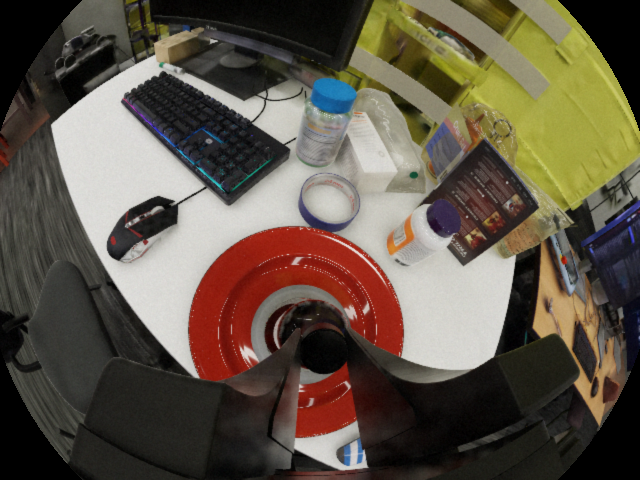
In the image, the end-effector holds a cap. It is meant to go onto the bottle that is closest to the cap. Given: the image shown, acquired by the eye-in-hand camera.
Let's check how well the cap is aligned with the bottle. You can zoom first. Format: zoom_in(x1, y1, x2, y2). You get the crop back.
zoom_in(240, 280, 340, 380)
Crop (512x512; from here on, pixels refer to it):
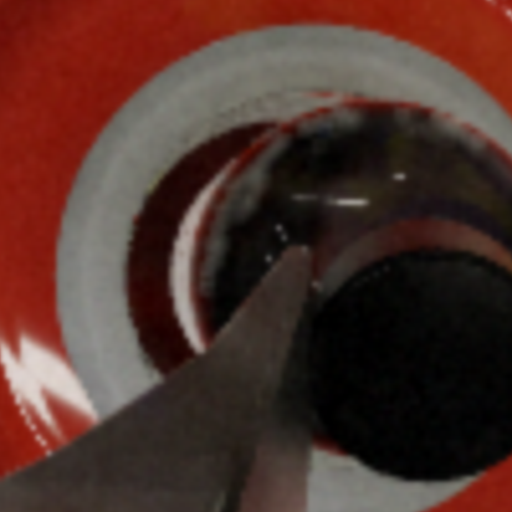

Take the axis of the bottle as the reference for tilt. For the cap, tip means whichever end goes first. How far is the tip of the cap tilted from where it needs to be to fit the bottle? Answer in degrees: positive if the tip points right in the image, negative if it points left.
+10°

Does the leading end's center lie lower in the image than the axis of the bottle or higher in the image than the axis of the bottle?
Lower

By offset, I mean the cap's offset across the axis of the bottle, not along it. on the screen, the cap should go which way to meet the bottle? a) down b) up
b

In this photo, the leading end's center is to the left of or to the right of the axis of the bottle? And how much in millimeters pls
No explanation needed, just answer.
Left, 3.9 mm

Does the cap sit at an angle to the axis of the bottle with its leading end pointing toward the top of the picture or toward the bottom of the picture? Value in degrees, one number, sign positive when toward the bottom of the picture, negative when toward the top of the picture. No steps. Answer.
-11

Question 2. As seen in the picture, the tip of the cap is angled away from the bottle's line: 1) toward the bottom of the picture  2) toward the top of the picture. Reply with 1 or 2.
2

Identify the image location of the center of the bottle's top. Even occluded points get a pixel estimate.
(439, 281)

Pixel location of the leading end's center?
(424, 325)

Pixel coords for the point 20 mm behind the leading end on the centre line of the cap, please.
(434, 368)

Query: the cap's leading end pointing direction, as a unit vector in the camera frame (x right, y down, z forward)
[-0.04, 0.22, 0.98]

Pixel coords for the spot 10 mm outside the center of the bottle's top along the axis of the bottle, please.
(460, 281)

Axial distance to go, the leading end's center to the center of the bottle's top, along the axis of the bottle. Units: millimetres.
Can't tell exactly from nearly end-on: probably 0 to 14 mm. A side view would settle it.

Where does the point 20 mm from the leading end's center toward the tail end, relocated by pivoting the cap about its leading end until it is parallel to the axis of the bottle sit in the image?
(469, 332)

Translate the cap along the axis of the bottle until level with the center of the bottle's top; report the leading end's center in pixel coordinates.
(409, 323)

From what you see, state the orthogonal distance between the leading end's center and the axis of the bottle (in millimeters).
6.6 mm
